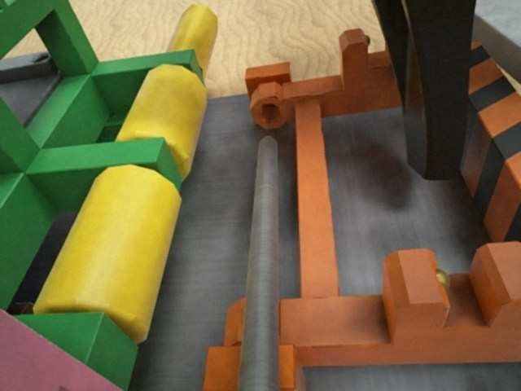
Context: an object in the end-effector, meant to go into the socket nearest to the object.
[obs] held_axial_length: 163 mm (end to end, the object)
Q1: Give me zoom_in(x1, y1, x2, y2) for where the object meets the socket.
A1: zoom_in(190, 70, 330, 210)
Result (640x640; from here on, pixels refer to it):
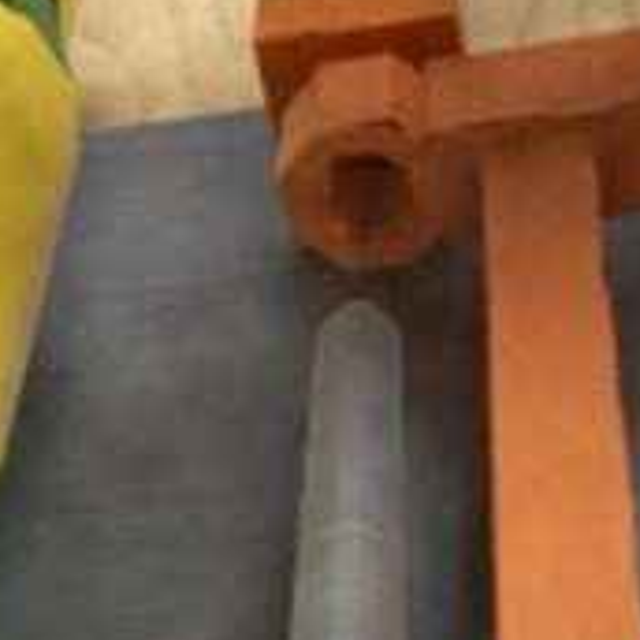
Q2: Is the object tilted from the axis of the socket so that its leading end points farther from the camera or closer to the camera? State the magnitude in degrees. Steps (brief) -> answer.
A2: Leading end at (360, 315)
30 mm back along its center line: (351, 528)
If it were straight, that would be at (345, 624)
The difference has a component of 84.5 px closer to the camera
At about 11.25 px/mm, that's 84.5 / 11.25 = 7.5 mm
Its rear end leans asin(7.5 / 30) = 14° that way, so its leading end points farther from the camera
So: 14° farther
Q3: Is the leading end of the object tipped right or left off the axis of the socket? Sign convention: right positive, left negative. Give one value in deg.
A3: 0
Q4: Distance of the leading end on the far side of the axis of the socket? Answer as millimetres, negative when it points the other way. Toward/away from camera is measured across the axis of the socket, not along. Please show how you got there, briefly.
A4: Leading end at (360, 315), socket at (367, 198)
Gap along the axis ≈ 9.4 mm
Pushed straight in, it lands at (363, 237)
Its miss has a component of 39.2 px farther from the camera
Scale that way ≈ 10.89 px/mm
Offset = 39.2 / 10.89 = 3.6 mm
So: 3.6
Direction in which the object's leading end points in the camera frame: [0.03, -0.54, 0.84]
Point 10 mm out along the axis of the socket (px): (363, 280)
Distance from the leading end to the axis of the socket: 3.6 mm
